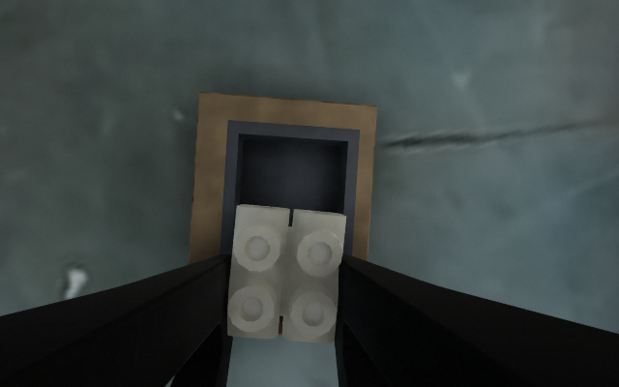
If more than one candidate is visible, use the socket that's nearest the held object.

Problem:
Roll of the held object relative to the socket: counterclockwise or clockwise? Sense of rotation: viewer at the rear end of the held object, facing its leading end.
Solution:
Clockwise
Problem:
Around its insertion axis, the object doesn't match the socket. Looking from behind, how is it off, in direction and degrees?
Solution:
Clockwise by 2°
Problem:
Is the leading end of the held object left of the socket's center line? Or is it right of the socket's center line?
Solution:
Left
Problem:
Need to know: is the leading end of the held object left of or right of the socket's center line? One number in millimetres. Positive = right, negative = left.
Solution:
-0.8
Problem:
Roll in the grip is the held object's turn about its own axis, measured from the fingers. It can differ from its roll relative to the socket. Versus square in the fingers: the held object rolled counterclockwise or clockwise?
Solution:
Clockwise
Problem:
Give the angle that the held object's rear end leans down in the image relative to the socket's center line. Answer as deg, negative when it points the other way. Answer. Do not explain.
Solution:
0
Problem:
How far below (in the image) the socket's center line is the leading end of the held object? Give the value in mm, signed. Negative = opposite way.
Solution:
13.8
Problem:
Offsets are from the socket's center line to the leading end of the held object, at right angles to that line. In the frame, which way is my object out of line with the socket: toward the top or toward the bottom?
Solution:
bottom
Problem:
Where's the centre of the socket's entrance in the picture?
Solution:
[290, 198]
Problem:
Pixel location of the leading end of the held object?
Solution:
[286, 263]
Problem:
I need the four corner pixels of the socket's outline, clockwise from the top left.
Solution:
[238, 133], [348, 141], [340, 262], [231, 256]
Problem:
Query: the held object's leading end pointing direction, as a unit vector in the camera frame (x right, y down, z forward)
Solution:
[-0.05, -0.01, 1.00]
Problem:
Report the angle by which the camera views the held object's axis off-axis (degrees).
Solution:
12°
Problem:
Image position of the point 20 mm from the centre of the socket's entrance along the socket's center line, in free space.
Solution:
[291, 201]
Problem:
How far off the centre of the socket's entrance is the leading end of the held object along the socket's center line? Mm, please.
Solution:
Unclear from nearly end-on: about 0 to 8 mm. A look from the side would help.
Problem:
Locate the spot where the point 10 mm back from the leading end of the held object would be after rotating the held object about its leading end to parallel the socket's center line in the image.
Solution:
[286, 275]
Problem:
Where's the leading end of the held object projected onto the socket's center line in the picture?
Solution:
[290, 198]
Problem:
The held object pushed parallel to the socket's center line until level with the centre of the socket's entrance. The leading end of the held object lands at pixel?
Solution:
[286, 260]
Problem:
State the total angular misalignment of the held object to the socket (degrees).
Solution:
1°
